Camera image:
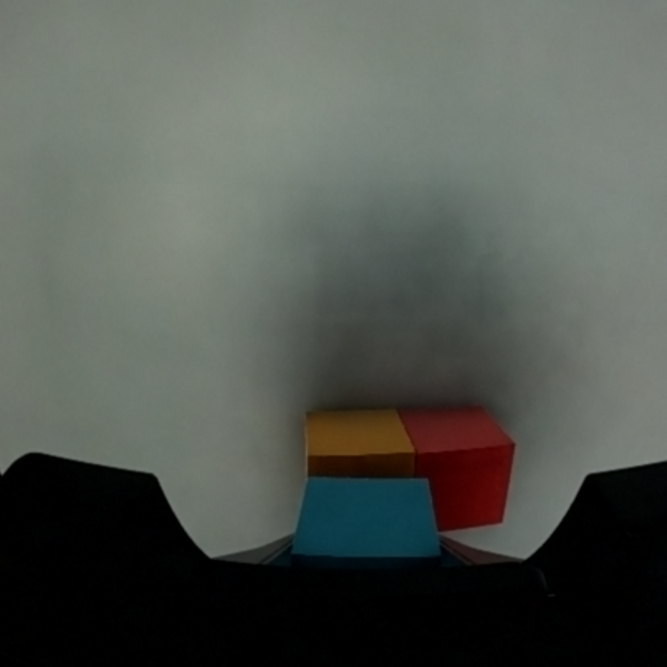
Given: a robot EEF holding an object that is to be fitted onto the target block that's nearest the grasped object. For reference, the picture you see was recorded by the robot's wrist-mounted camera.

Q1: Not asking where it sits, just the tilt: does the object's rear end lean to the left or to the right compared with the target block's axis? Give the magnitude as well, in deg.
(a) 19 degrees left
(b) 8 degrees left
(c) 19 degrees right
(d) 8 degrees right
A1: b

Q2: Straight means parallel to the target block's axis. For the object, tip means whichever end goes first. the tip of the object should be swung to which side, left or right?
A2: left

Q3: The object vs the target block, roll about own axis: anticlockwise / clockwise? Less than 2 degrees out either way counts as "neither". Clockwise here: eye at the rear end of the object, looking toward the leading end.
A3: neither
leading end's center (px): (366, 523)
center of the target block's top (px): (360, 498)
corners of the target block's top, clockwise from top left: (306, 455), (416, 451), (409, 534), (308, 540)
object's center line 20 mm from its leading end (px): (366, 561)
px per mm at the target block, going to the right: 2.6
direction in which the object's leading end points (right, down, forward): [0.03, -0.12, 0.99]
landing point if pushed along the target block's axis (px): (361, 498)
